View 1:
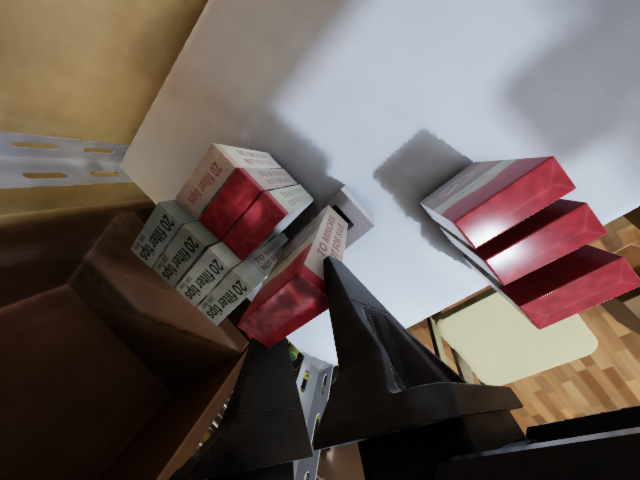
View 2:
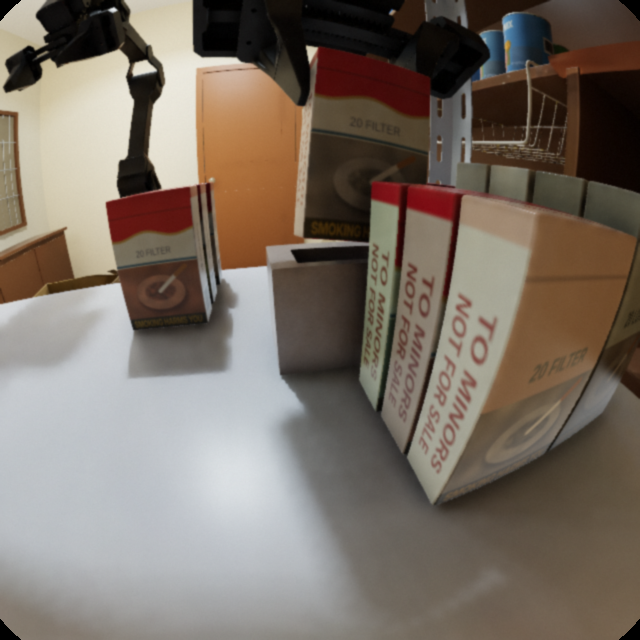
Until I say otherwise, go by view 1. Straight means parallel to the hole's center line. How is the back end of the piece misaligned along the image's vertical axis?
Tilted down
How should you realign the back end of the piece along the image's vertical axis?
Tilt it up
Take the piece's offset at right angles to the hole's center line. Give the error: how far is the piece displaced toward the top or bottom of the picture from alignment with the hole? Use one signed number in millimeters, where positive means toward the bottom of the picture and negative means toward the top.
-2 mm
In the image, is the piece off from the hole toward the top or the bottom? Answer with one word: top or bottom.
top
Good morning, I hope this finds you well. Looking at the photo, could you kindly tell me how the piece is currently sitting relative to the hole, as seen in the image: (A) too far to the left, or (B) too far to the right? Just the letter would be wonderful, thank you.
A
